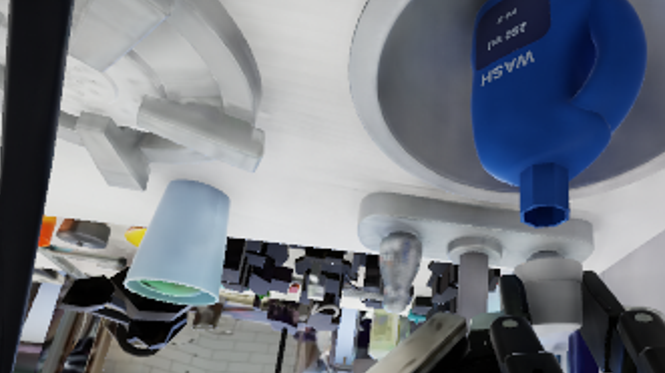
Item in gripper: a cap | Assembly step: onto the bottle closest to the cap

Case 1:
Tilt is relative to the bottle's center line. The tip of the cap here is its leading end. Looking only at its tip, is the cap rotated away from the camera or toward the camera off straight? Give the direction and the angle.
Toward the camera, 5°

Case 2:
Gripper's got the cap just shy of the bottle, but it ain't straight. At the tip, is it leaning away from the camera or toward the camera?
Toward

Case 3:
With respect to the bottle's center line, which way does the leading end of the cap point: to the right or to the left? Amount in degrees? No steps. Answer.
left, 3 degrees

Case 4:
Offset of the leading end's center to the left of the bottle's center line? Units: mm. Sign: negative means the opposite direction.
-0.2

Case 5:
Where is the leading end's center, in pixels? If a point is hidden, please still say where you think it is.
[547, 268]

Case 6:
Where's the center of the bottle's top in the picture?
[544, 216]

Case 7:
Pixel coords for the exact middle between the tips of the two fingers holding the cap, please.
[545, 294]

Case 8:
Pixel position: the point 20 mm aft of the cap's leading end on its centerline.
[551, 320]

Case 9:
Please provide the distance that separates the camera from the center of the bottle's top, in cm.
18.0 cm

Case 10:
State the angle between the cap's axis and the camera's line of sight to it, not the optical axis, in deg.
73 degrees

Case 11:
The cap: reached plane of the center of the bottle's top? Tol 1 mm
no

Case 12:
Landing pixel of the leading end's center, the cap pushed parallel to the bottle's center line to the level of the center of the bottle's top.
[545, 217]

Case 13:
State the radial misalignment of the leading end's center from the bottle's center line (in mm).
0.3 mm
